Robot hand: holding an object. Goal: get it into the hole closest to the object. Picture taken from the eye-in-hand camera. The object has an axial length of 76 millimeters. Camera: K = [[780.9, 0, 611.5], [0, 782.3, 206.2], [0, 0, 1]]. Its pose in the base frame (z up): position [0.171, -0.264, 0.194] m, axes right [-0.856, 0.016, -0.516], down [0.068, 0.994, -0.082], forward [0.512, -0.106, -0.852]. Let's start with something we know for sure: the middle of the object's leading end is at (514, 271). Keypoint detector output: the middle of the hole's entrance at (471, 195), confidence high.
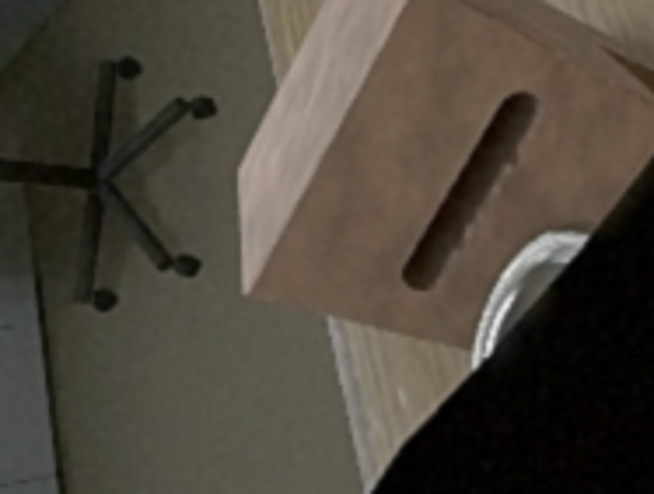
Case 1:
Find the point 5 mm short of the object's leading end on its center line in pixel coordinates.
(526, 291)

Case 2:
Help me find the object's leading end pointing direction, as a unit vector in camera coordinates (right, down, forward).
[-0.47, -0.56, 0.68]

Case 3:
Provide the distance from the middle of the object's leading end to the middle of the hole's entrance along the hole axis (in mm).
19.3 mm

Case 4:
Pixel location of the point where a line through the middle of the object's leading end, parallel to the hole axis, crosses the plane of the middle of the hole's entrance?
(483, 212)

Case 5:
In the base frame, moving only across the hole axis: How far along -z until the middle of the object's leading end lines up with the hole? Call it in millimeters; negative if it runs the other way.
-3.4

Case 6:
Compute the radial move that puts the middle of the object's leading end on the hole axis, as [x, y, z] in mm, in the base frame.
[-0.3, -2.8, 3.4]

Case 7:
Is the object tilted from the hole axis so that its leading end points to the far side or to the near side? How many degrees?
Near side, 7 degrees

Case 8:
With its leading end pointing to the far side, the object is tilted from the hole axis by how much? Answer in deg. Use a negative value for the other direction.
-7

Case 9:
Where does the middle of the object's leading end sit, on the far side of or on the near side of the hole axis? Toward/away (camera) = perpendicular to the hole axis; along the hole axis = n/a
Far side

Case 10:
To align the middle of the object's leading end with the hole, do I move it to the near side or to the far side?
Near side

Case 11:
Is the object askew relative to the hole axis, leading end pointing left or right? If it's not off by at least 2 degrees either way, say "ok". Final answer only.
Left

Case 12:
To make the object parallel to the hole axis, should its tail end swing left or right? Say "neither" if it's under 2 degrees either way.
Left

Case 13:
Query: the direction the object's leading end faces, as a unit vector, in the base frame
[0.72, -0.63, -0.29]
